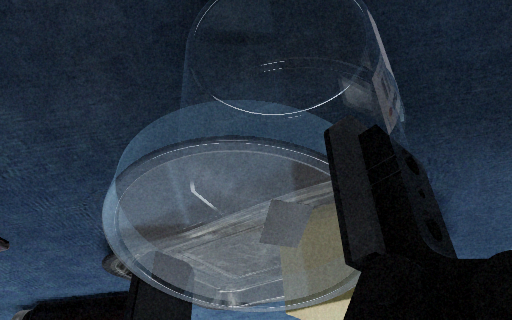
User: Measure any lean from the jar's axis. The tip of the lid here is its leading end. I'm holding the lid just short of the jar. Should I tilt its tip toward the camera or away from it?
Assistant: Toward the camera.

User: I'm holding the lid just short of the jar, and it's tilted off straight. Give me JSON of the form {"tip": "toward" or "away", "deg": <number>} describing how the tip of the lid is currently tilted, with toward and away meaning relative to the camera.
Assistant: {"tip": "away", "deg": 11}

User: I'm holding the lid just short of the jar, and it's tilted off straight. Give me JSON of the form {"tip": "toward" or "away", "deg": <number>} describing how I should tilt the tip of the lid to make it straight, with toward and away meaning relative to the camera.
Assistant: {"tip": "toward", "deg": 11}

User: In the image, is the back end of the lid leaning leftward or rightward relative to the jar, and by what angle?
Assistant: Leftward, 5°

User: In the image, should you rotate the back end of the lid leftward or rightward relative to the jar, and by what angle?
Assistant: Rightward, 5°

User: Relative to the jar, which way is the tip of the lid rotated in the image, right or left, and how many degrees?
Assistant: Right, 5 degrees

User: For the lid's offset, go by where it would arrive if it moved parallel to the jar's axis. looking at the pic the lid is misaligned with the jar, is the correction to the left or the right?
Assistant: to the right

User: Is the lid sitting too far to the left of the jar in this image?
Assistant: Yes

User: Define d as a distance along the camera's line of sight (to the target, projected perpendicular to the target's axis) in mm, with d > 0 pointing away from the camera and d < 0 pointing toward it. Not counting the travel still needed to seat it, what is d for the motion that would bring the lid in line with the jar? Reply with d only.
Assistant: 5.9

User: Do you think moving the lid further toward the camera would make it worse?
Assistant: Yes

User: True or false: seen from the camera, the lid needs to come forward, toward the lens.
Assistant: False
